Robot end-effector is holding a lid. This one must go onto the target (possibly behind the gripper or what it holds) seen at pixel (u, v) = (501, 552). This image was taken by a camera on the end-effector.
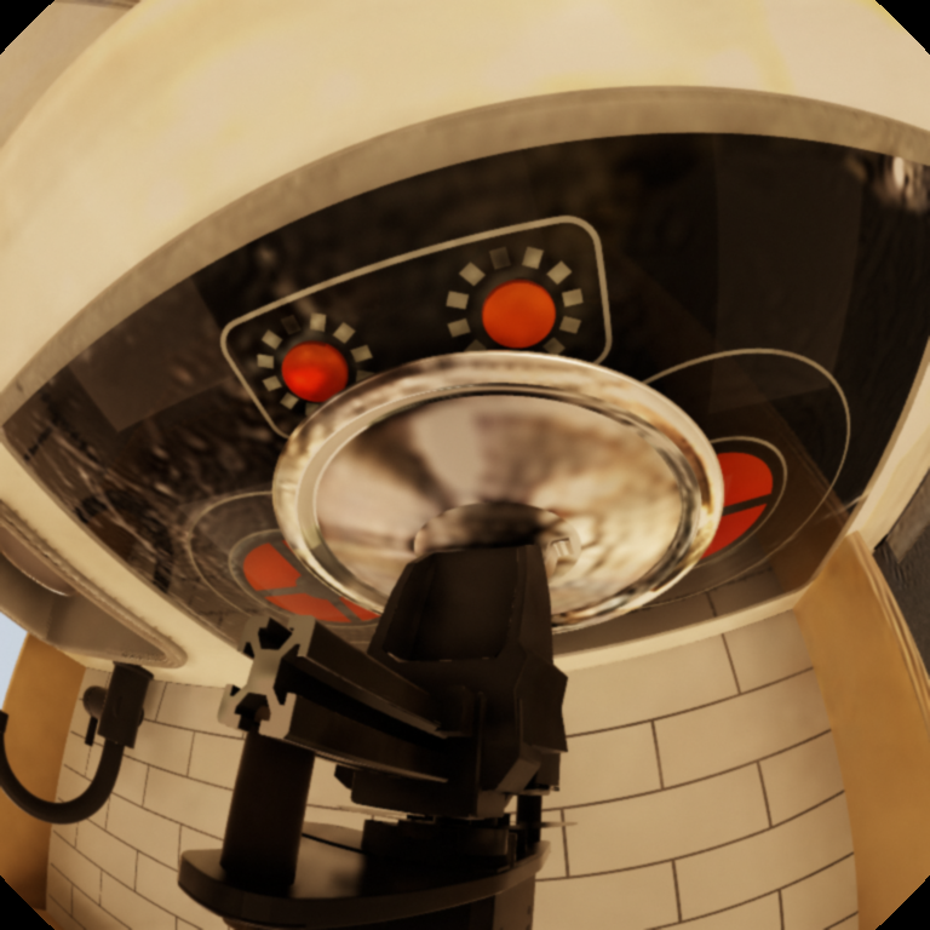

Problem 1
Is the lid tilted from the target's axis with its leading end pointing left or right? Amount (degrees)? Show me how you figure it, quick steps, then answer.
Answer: Leading end at [498, 542]
10 mm back along its center line: [497, 581]
If it were straight, that would be at [501, 581]
The difference has a component of 4.5 px left
At about 4.77 px/mm, that's 4.5 / 4.77 = 0.9 mm
Its tail end leans asin(0.9 / 10) = 5° that way, so its leading end points right
=> 5 degrees right
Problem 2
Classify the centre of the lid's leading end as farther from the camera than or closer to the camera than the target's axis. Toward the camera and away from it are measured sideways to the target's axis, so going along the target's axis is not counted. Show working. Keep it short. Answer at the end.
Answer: Leading end at [498, 542], target at [501, 552]
Gap along the axis ≈ 9.4 mm
Pushed straight on, it lands at [495, 510]
Its miss has a component of 42.7 px closer to the camera
Scale that way ≈ 2.32 px/mm
Offset = 42.7 / 2.32 = 18.4 mm
=> Closer
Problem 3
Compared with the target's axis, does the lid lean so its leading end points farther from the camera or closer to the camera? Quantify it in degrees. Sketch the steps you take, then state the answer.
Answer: If it were straight, the lid would be seen about 55° from end-on
It's seen about 56° from end-on
Its tail end leans 56 - 55 = 1° farther from the camera, so its leading end points closer to the camera
=> 1 degree closer
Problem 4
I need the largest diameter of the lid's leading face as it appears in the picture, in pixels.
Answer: 382
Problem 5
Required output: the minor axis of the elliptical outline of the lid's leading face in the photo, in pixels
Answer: 237
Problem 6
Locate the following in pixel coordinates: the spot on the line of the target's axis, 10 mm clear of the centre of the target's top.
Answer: [504, 584]
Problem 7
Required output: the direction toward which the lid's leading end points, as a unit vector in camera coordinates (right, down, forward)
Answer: [0.06, -0.71, 0.70]
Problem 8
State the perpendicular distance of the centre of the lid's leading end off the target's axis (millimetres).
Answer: 18.4
